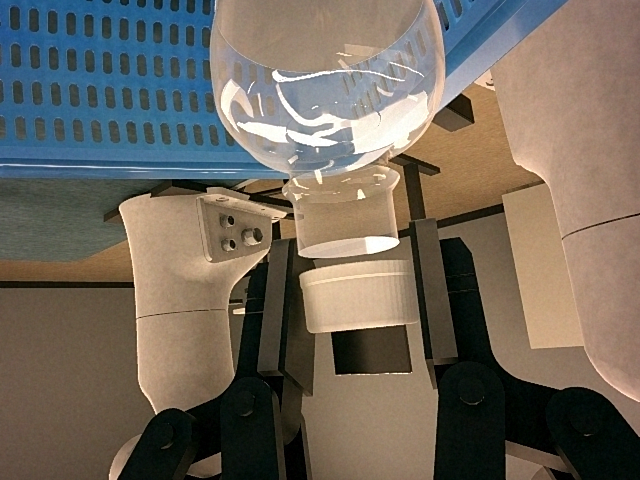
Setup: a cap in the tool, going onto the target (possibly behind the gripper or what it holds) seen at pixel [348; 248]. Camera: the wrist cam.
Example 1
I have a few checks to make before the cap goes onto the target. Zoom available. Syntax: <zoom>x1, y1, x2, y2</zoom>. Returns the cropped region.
<zoom>240, 180, 430, 370</zoom>
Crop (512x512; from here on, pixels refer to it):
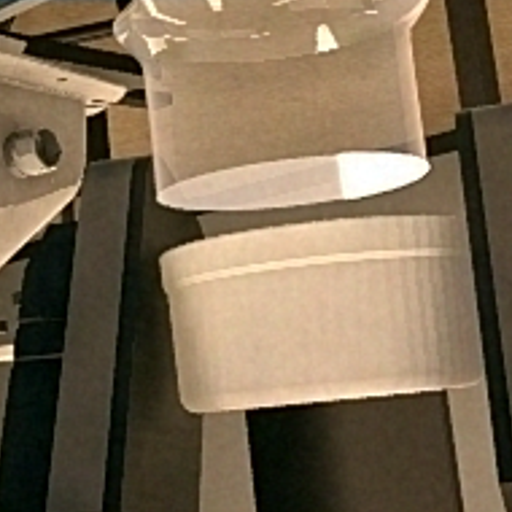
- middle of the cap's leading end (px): (316, 242)
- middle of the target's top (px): (291, 184)
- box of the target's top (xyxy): [157, 154, 426, 210]
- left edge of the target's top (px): (156, 201)
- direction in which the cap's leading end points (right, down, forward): [-0.10, -0.98, 0.19]
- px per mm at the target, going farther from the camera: 1.9

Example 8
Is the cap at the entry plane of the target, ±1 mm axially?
no
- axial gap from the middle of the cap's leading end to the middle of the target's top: 4.6 mm
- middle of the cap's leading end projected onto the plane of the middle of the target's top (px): (310, 196)

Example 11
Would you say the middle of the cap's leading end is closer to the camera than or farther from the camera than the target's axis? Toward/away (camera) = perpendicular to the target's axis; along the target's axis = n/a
farther

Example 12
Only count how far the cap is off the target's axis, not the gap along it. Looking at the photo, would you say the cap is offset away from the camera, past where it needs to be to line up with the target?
Yes

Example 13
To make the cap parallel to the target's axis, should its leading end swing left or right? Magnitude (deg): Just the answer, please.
left, 0.5 degrees
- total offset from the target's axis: 7.9 mm
